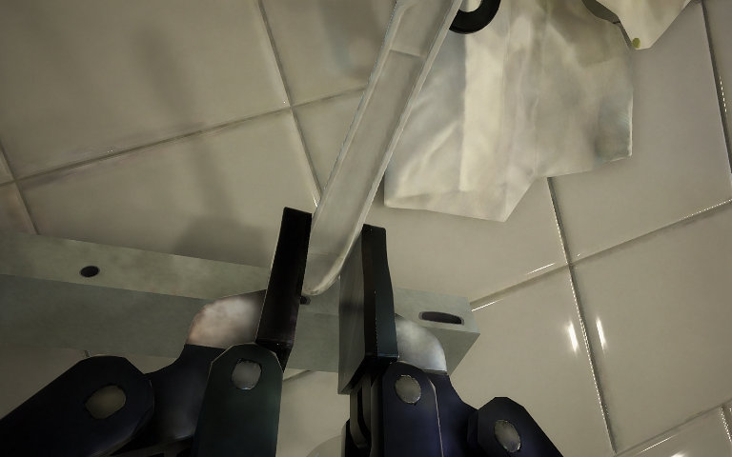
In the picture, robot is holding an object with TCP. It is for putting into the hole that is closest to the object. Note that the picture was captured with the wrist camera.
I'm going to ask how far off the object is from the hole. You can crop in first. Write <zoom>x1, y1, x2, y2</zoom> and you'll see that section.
<zoom>180, 130, 360, 310</zoom>
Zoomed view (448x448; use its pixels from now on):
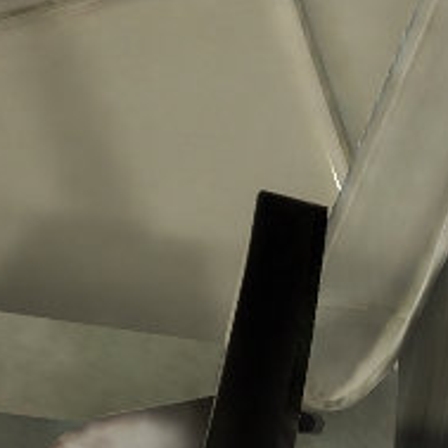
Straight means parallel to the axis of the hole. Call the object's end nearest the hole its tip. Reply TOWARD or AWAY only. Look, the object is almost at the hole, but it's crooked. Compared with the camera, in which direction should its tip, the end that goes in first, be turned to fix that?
TOWARD
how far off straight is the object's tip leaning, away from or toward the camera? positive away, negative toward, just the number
+14°
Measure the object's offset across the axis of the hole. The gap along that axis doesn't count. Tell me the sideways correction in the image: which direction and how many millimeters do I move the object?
Left, 7.9 mm
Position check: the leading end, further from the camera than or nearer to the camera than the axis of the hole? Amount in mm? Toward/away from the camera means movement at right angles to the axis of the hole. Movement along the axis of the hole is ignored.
1.7 mm further
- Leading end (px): (323, 404)
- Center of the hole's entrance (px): (255, 414)
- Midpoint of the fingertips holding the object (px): (368, 279)
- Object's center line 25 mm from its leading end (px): (367, 296)
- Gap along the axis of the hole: 2.7 mm
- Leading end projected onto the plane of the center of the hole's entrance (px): (319, 419)
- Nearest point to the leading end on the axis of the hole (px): (259, 399)
